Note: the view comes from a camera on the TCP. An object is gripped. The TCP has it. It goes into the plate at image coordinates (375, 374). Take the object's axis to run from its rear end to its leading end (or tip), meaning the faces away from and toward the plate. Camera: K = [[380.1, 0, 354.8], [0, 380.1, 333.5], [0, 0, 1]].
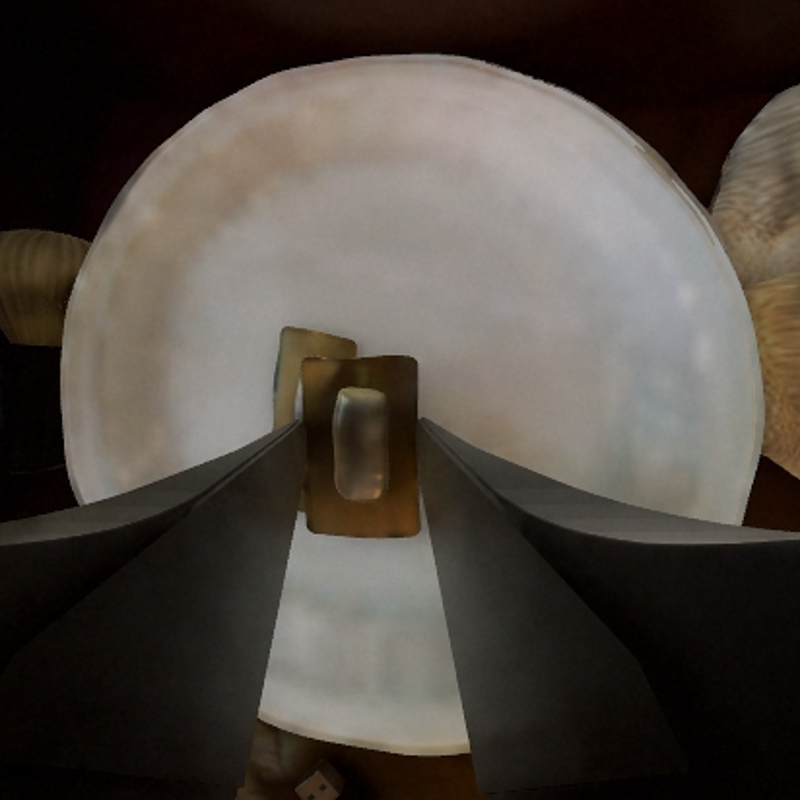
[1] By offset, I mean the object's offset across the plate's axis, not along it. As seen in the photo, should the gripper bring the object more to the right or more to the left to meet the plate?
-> It should bring it more to the right.

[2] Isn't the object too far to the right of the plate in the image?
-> No

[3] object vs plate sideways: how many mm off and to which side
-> 3.6 mm, left

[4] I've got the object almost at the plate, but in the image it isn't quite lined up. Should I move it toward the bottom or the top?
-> top
